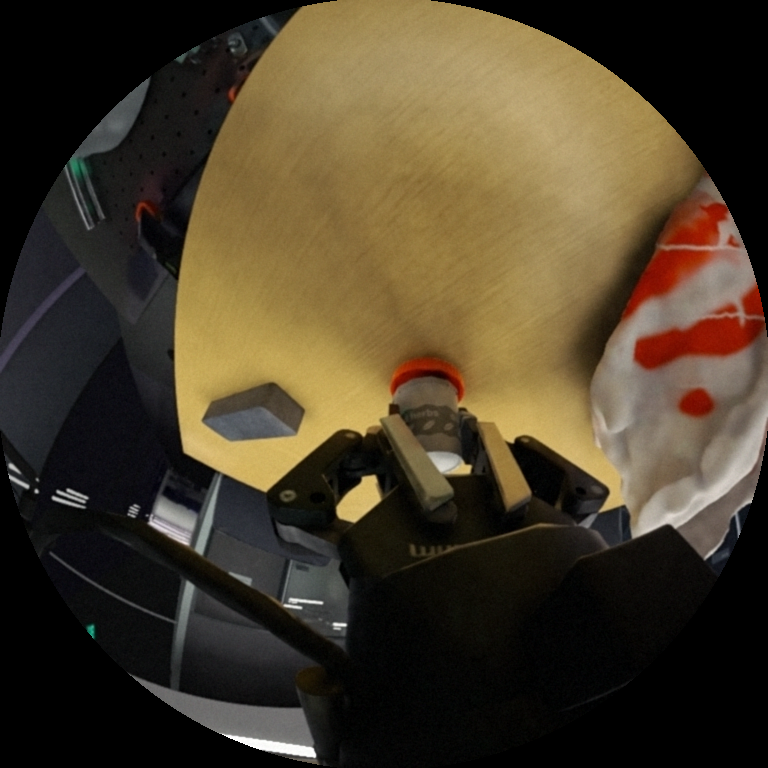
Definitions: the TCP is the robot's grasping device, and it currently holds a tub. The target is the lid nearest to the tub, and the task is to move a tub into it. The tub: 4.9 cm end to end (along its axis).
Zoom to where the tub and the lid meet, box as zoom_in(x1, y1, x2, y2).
zoom_in(350, 340, 490, 480)
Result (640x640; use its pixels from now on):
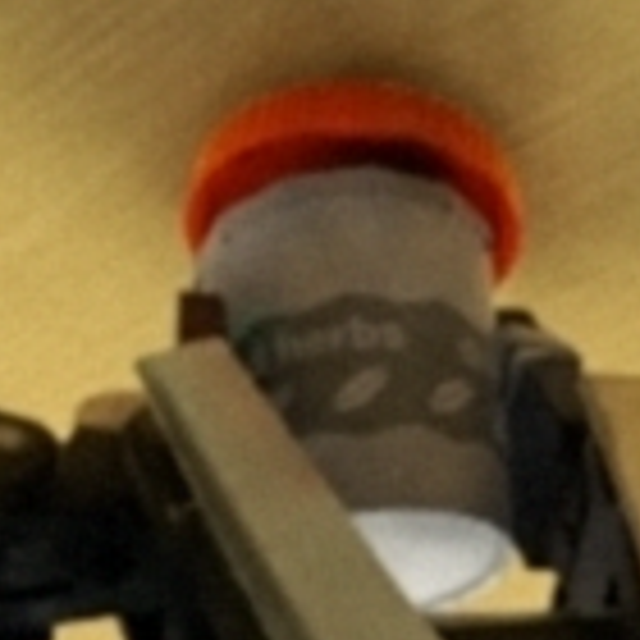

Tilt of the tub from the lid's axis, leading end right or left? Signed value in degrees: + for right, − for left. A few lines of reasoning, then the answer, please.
Leading end at [344, 269]
30 mm back along its center line: [362, 443]
If it were straight, that would be at [332, 445]
The difference has a component of 29.2 px right
At about 7.33 px/mm, that's 29.2 / 7.33 = 4.0 mm
Its tail end leans asin(4.0 / 30) = 8° that way, so its leading end points left
Answer: -8
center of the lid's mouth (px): [352, 242]
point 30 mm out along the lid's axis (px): [341, 414]
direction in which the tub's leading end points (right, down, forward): [0.01, -0.75, 0.66]
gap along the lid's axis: 4.7 mm
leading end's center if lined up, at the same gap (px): [350, 267]
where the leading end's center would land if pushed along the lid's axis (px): [346, 244]
